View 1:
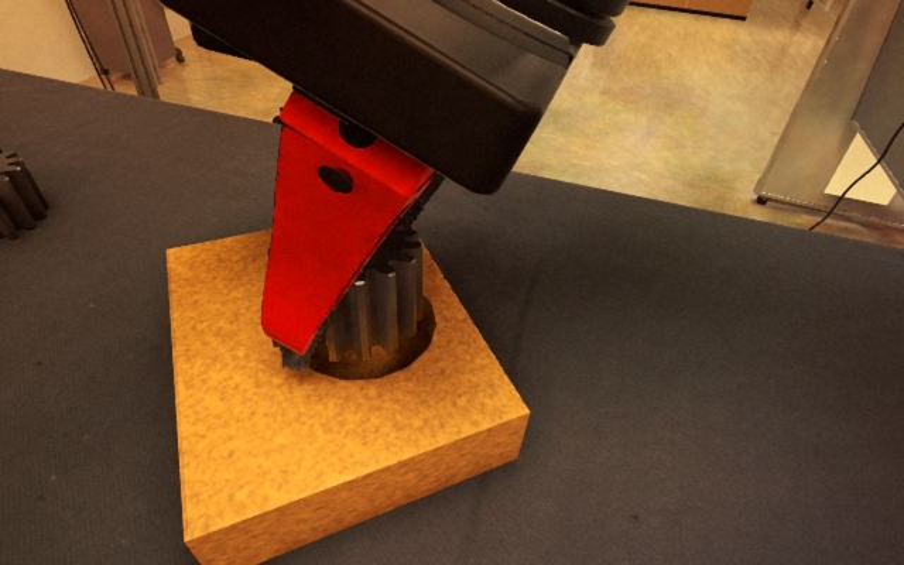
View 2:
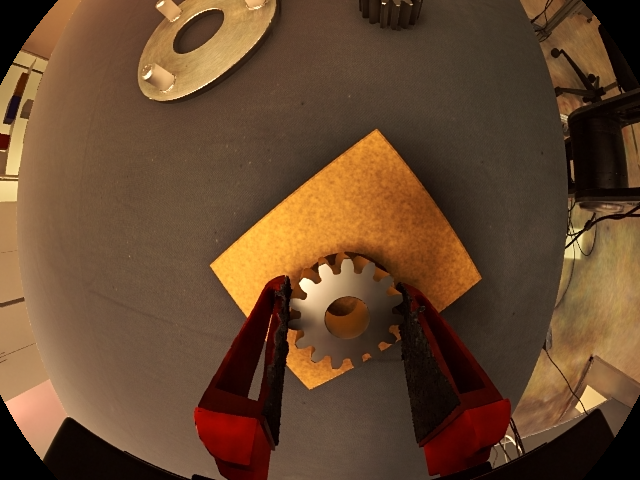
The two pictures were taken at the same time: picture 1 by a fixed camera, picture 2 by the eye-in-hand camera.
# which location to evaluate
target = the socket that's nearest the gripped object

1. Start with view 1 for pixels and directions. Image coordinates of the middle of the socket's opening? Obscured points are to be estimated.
x=363, y=321
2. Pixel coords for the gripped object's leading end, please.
x=353, y=316
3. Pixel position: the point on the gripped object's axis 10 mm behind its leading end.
x=351, y=289
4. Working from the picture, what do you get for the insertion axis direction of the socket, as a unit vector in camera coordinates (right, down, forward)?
[-0.06, 0.74, 0.67]
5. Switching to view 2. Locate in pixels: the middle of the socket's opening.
x=347, y=300
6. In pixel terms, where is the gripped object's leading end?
x=340, y=299
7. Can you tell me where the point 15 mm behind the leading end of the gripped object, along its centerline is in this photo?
x=344, y=309
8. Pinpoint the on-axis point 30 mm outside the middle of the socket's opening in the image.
x=343, y=328
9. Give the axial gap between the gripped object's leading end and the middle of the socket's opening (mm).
4.3 mm
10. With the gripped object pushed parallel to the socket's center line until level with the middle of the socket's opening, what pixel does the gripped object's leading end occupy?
x=341, y=296
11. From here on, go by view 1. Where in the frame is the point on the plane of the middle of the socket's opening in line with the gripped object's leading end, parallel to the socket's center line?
x=354, y=326
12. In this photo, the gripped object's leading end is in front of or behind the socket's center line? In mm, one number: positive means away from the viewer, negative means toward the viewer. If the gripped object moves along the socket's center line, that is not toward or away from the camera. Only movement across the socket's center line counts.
-1.7
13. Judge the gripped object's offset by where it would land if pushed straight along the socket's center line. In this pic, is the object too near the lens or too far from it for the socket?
Too near
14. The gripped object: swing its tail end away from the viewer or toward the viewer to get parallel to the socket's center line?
toward
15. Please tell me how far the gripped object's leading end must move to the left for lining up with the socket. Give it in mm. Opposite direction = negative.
-2.8
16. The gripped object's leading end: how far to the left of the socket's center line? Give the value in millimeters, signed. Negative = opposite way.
2.8
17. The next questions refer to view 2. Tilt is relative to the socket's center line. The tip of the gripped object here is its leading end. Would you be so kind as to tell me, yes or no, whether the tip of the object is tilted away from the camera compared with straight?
Yes
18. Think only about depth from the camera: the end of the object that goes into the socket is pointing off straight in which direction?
Away from the camera
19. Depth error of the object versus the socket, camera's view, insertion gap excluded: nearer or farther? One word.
nearer
